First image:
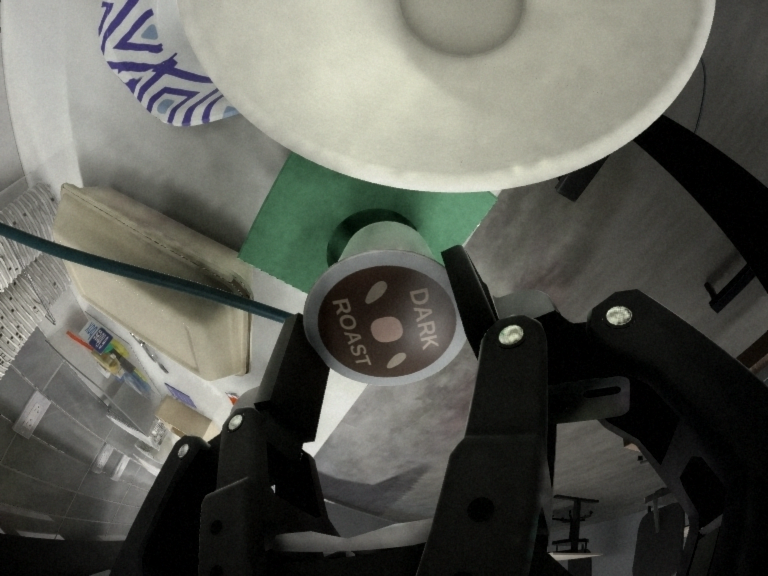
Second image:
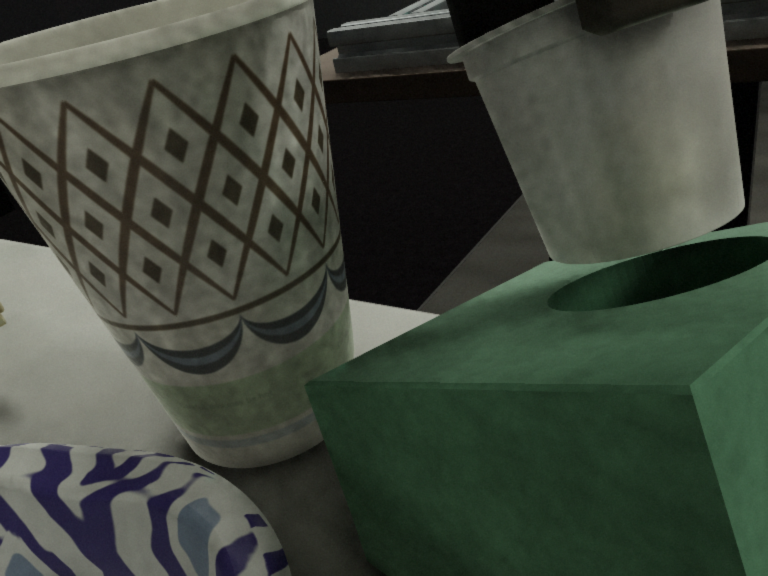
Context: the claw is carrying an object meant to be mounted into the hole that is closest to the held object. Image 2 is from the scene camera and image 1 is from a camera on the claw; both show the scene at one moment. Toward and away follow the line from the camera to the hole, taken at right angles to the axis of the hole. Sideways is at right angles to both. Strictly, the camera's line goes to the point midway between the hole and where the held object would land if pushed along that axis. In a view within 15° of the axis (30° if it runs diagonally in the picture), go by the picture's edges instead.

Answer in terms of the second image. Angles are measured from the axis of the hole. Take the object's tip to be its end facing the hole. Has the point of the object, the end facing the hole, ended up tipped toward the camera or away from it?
Away from it
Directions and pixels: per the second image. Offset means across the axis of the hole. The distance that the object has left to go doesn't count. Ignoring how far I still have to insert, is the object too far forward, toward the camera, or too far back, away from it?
It's too far back.
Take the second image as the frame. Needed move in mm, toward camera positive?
4.3 mm
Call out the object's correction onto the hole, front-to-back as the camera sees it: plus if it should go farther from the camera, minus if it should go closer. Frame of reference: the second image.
-4.3 mm
